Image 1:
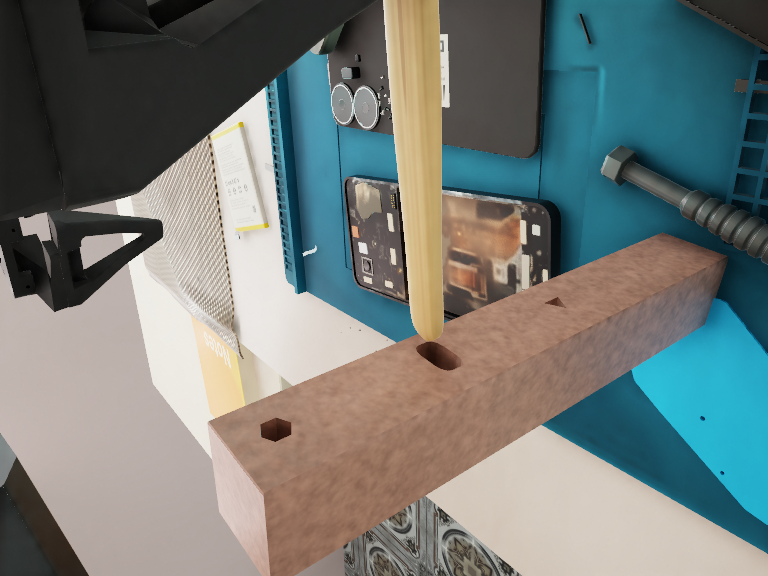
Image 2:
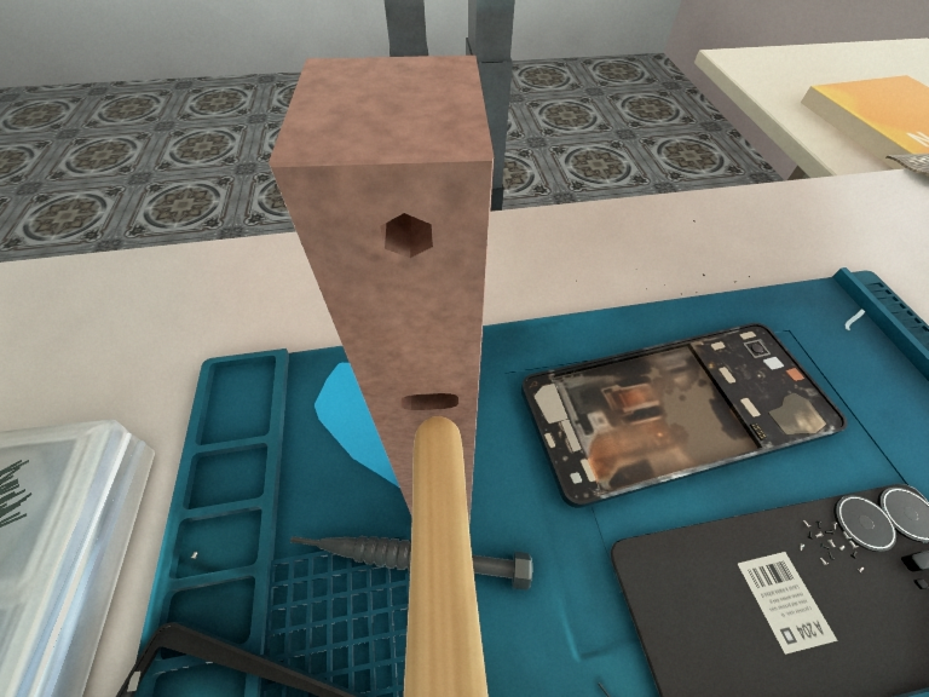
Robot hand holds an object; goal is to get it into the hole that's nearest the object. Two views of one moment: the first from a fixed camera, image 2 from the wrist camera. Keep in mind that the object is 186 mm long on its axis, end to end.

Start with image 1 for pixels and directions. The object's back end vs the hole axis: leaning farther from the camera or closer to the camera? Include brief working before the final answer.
If it were straight, the object would be seen about 57° from end-on
It's seen about 52° from end-on
Its back end leans 57 - 52 = 5° closer to the camera, so its leading end points farther from the camera
=> closer

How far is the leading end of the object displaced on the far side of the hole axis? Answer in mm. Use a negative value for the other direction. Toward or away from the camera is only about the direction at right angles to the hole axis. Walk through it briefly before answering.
Image 1: leading end at (427, 337), hole at (439, 355)
Image 2: leading end at (437, 419), hole at (429, 402)
Let g be the gap along the axis, d the offset away from image 1's camera, and s the offset to the right in image 1
s ≈ -3.3 mm
In image 1 it looks 4.2 mm out along the axis: 0.82 g + 0.57 d + 0.01 s = 4.2
In image 2 it looks 1.6 mm across the axis (right is positive): 0.75 d - 0.66 s = 1.6
Solving: g = 5.7 mm, d = -0.8 mm
=> -0.8

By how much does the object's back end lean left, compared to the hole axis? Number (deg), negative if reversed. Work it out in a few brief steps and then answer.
Leading end at (427, 337)
50 mm back along its center line: (417, 151)
If it were straight, that would be at (443, 145)
The difference has a component of 24.4 px left
At about 4.67 px/mm, that's 24.4 / 4.67 = 5.2 mm
Its back end leans asin(5.2 / 50) = 6° that way, so its leading end points right
=> 6
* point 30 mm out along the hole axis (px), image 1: (448, 251)
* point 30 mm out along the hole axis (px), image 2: (431, 542)
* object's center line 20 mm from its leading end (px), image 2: (439, 510)
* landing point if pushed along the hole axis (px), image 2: (436, 395)
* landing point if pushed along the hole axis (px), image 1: (426, 356)

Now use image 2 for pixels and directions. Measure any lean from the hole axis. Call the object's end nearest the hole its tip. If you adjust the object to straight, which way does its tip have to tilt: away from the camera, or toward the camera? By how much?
Toward the camera, 8 degrees

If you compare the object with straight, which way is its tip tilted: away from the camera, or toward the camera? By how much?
Away from the camera, 8 degrees
